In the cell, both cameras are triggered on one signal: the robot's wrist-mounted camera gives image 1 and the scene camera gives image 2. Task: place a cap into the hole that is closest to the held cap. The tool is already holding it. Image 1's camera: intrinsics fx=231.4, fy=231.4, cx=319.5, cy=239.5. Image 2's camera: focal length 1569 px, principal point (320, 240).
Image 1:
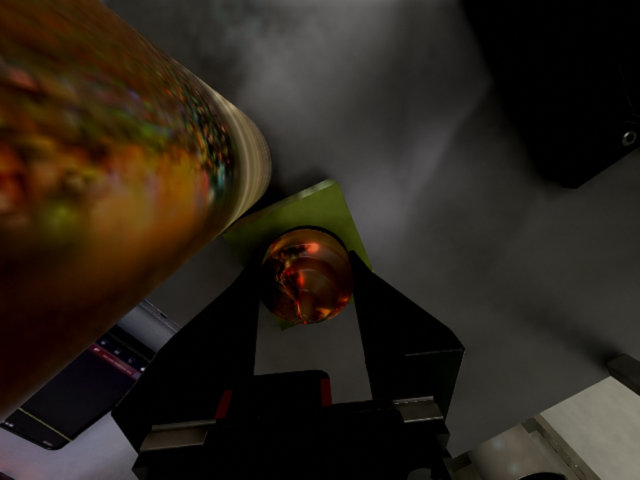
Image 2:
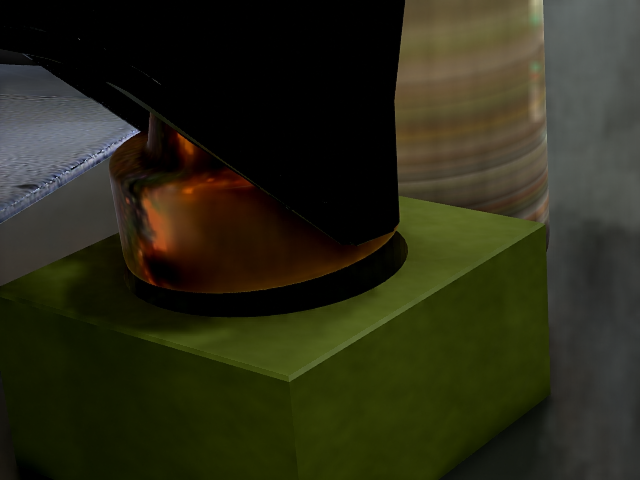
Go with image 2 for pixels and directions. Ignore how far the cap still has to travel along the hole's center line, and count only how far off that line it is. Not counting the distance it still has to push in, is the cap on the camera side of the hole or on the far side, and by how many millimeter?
On the far side, 1.2 mm.
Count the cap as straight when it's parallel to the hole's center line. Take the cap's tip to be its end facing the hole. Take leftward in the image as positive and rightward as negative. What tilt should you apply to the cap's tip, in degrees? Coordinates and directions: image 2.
3°
